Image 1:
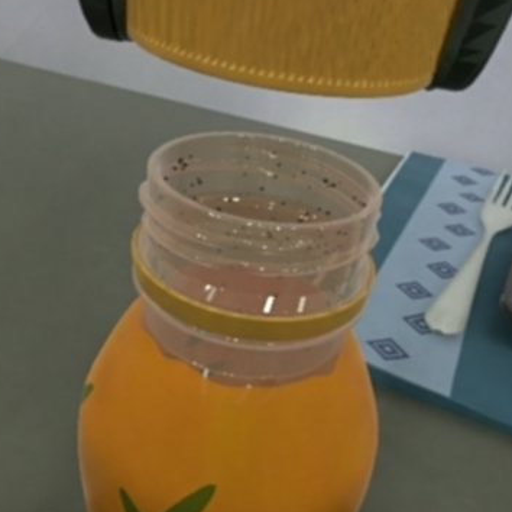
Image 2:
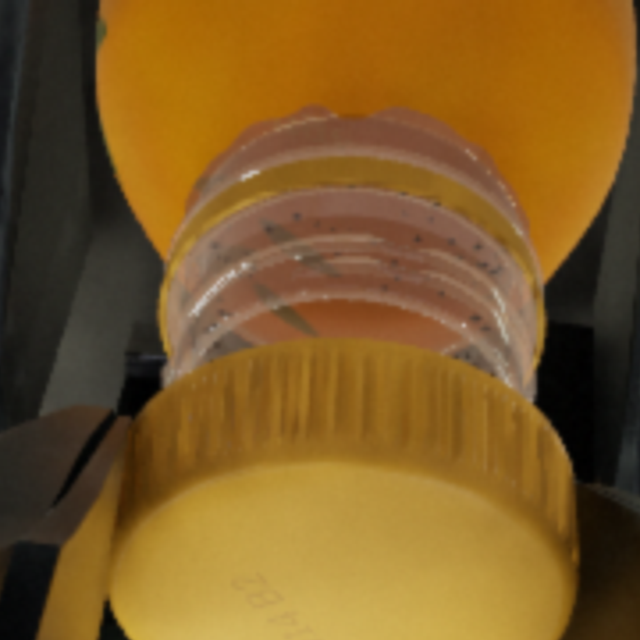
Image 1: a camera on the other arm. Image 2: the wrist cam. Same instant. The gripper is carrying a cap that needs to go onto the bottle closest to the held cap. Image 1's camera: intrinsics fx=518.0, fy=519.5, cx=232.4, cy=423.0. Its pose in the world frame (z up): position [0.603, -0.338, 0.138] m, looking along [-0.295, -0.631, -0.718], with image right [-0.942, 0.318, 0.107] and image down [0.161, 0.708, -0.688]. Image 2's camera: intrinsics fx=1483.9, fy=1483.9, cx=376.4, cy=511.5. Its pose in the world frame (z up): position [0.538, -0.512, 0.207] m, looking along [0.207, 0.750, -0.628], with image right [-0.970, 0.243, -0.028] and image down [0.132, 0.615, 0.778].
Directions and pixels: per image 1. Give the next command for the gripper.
Shift the cap 5 mm nearer to the camera. Then push it straight on.
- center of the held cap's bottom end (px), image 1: (281, 48)
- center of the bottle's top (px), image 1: (266, 172)
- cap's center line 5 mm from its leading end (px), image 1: (288, 1)
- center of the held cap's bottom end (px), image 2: (344, 497)
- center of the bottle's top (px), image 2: (346, 419)
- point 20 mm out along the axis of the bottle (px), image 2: (337, 585)
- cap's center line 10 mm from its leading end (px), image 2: (340, 589)
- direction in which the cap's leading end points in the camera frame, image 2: [0.02, -0.79, 0.62]
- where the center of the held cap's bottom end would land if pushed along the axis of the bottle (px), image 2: (351, 382)
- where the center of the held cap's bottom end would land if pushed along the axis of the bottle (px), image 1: (265, 159)

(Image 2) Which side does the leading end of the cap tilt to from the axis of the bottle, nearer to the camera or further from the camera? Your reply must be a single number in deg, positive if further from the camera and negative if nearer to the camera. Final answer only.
-1
